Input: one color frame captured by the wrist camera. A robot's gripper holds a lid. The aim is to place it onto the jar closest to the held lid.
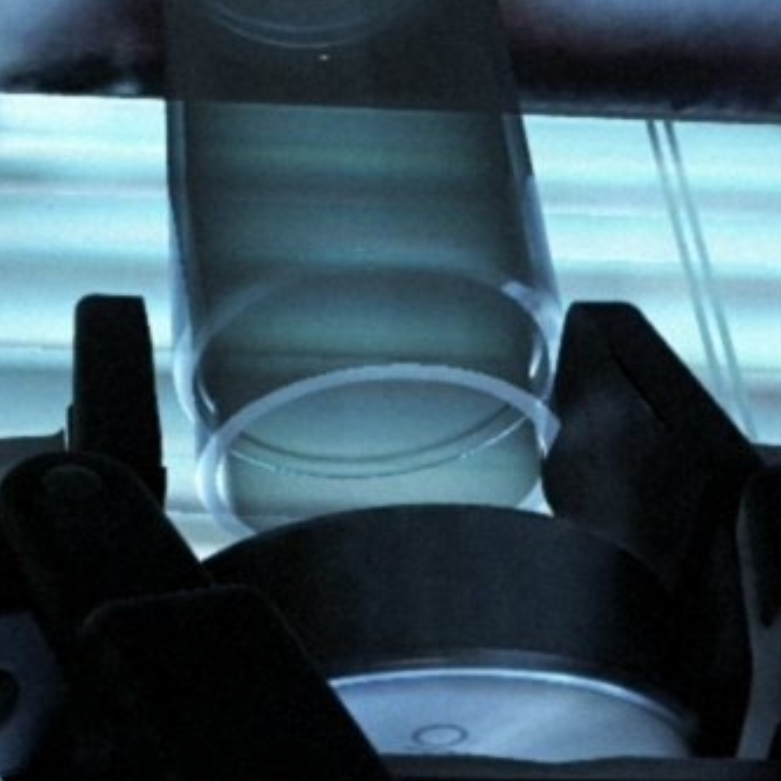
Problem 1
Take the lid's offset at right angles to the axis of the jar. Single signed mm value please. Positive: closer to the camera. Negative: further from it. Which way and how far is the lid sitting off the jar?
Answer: 19.1
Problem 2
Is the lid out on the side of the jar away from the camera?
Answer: No
